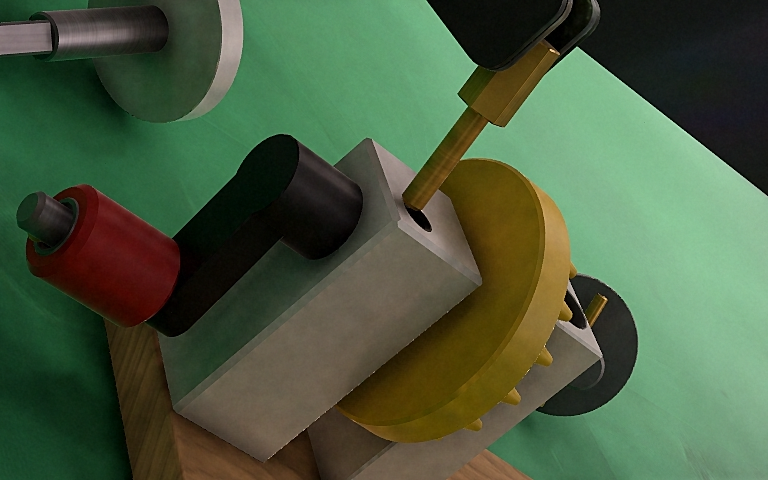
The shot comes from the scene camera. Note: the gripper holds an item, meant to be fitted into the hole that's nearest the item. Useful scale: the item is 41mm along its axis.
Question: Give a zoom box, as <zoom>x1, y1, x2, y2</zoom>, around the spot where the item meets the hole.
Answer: <zoom>340, 60, 550, 270</zoom>
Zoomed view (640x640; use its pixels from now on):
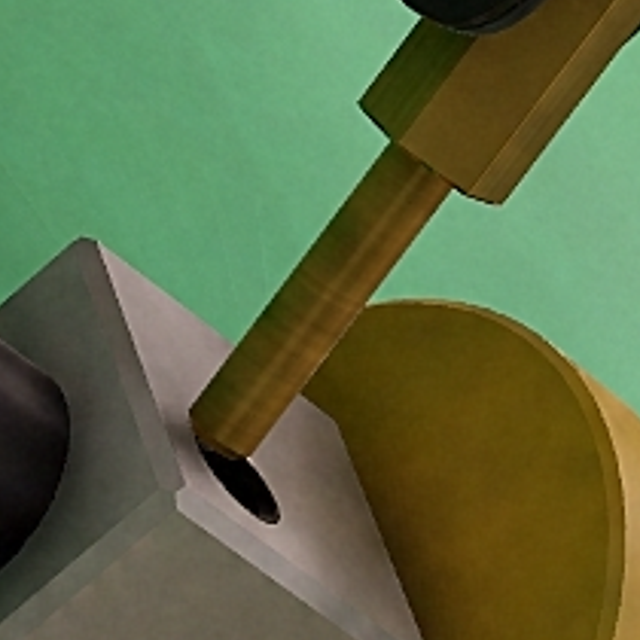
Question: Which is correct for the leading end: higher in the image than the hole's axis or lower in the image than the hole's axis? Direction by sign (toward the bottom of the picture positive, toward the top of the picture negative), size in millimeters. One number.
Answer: -3
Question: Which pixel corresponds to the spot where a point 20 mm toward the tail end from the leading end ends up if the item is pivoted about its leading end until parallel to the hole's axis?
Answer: (444, 245)
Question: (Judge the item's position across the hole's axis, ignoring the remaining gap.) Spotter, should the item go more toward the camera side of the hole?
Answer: No
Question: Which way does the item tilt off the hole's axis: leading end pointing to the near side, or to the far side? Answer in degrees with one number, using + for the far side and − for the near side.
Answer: -6
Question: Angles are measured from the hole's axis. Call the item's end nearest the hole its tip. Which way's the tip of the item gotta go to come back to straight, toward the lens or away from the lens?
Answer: Away
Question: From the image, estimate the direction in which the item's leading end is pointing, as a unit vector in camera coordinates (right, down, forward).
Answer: [-0.59, 0.78, 0.21]
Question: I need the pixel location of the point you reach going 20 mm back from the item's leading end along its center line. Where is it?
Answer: (399, 194)
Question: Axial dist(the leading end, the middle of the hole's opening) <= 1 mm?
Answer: yes
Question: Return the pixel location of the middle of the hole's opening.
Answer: (237, 475)
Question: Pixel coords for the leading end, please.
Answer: (212, 442)
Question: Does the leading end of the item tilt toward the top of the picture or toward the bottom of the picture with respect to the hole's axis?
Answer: down
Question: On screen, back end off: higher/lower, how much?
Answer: Higher, 12°
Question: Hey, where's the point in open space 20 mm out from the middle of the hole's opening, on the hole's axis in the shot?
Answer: (468, 280)
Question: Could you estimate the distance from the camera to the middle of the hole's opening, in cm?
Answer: 39.5 cm
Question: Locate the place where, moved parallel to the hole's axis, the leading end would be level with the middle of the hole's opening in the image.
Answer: (202, 451)
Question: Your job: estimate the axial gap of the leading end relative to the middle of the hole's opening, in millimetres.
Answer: 1 mm
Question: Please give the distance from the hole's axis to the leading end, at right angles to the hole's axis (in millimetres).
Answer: 4 mm
